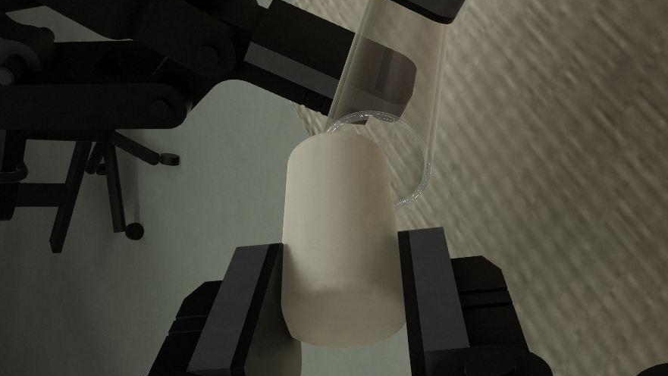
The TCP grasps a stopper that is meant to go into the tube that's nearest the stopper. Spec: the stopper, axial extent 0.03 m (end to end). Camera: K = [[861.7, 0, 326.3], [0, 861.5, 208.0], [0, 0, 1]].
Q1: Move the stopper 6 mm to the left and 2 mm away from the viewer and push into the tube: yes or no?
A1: No. That move goes the wrong way. Tilt the stopper's back end 14 deg to the left and 17 deg toward the viewer, pivoting on its leading end. Move the stopper 6 mm to the right and 2 mm away from the viewer. Then push it straight in.
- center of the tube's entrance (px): x=372, y=166
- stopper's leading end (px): x=337, y=160
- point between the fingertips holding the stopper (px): x=347, y=316
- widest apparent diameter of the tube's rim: 103 px
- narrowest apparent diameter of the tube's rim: 86 px
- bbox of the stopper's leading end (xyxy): [287, 127, 386, 190]
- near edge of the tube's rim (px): x=385, y=122
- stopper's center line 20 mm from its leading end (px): x=341, y=262
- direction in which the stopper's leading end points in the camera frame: [-0.02, -0.81, 0.59]
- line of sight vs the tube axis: 33 deg
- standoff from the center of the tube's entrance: 4 mm
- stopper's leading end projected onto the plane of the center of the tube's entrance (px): x=341, y=146
